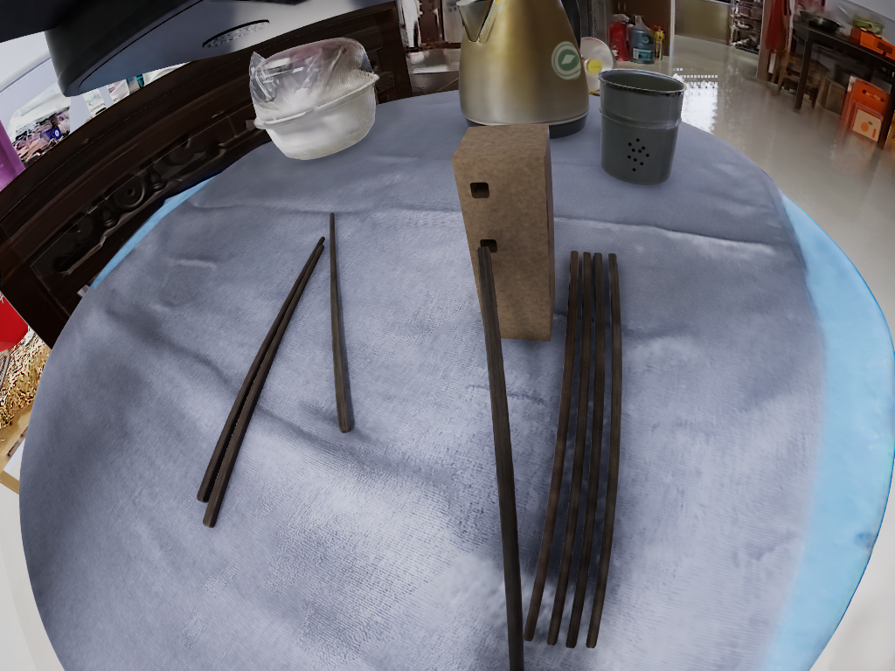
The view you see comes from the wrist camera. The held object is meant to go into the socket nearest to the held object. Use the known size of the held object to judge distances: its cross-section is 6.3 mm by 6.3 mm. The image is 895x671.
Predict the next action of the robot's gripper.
Swing the held object's rear end 18° left and 10° closer to the camera, pivoting on its leading end. Shift the held object 2.2 mm right and 7.9 mm farther from the camera. Then slide it straight in.

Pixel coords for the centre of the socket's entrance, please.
(488,246)

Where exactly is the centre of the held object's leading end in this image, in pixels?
(483,249)

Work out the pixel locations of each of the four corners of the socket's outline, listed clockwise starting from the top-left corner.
(479,239), (496,239), (497,252), (481,252)

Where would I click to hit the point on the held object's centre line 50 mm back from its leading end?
(494,348)

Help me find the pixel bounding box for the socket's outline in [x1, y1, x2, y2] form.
[479, 239, 497, 252]

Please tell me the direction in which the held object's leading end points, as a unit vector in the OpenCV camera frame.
[-0.04, -0.89, 0.45]

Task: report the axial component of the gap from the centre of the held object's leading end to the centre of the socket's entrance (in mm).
13.1 mm

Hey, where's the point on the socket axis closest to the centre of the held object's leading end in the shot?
(484,262)

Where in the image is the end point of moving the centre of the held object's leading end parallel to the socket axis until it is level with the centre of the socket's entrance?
(487,232)
